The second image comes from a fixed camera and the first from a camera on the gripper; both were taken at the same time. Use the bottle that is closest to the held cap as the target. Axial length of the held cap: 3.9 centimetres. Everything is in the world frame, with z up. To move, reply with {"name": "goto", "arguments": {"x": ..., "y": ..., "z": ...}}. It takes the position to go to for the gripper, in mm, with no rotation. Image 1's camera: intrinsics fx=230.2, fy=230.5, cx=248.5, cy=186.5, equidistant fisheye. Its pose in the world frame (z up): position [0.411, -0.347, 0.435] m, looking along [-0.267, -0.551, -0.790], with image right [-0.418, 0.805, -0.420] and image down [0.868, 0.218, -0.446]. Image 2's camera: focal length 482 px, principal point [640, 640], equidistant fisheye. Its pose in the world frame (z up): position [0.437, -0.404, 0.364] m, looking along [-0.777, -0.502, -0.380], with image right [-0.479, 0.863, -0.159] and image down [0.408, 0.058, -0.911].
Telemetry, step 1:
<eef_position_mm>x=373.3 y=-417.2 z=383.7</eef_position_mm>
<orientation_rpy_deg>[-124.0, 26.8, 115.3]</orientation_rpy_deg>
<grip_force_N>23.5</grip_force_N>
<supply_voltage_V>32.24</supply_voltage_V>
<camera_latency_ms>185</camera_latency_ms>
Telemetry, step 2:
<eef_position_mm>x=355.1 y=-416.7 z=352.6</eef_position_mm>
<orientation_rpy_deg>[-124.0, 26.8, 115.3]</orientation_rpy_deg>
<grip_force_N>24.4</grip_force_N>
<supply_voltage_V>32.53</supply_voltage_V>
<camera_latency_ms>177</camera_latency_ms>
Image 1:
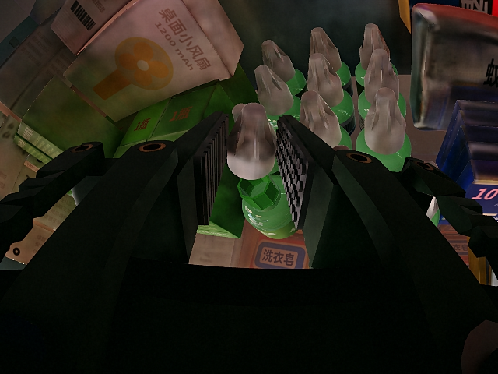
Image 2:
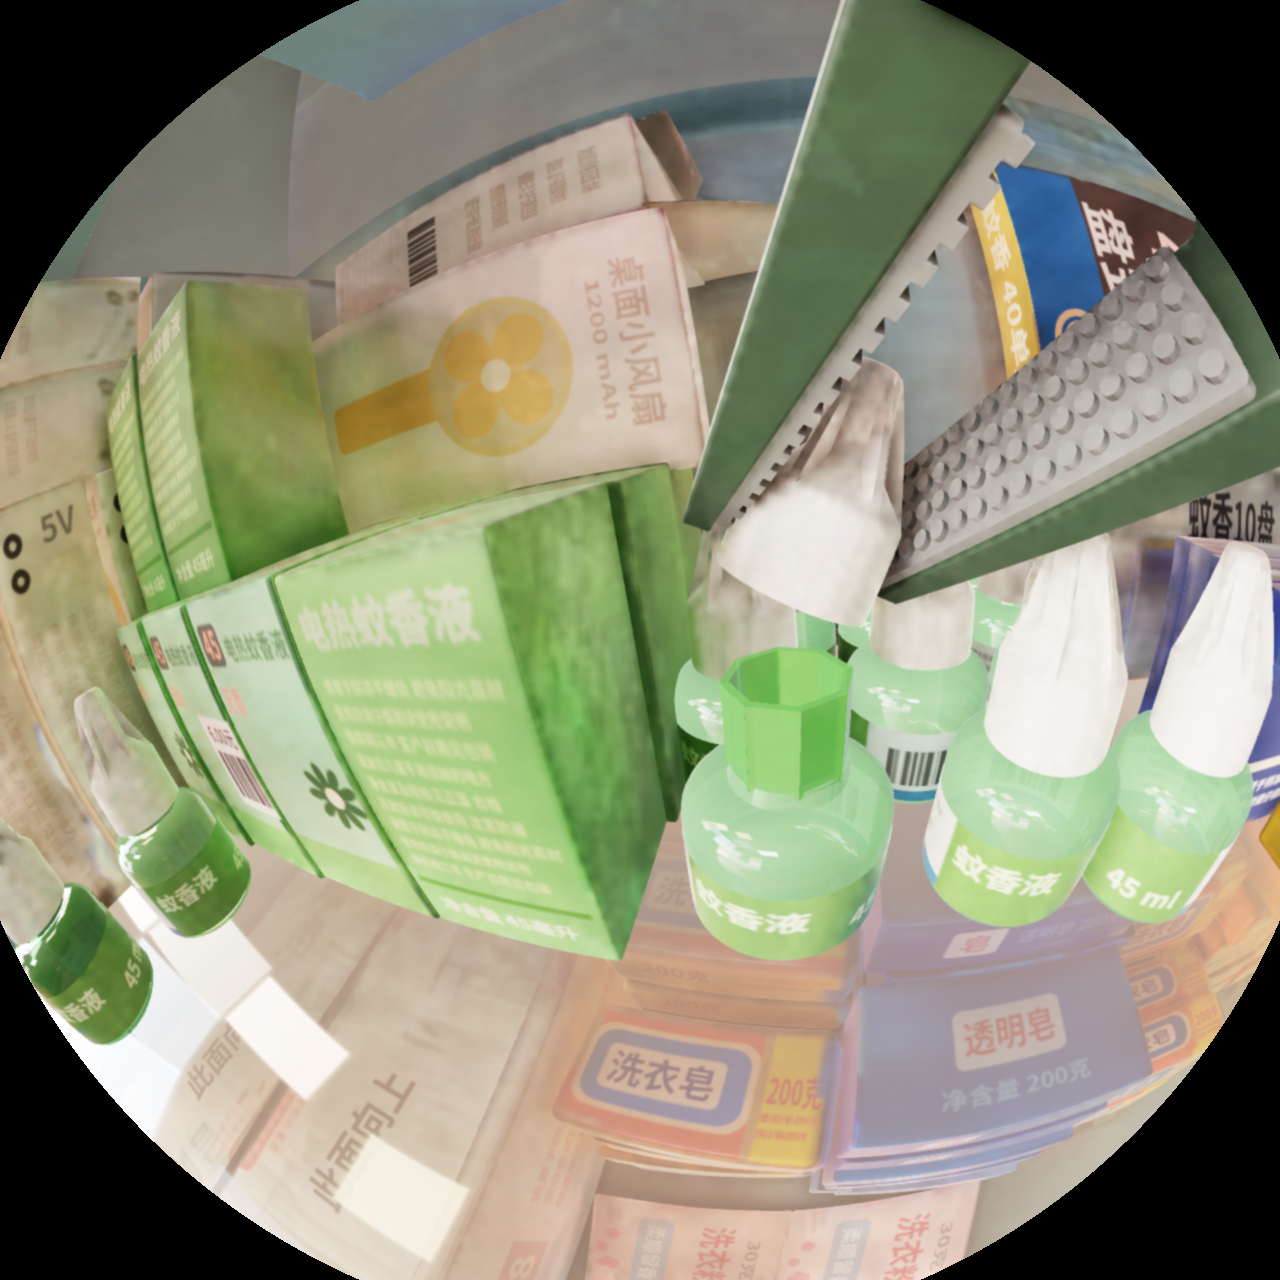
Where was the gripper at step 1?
x=373.3 y=-417.2 z=383.7
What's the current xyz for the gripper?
x=355.1 y=-416.7 z=352.6
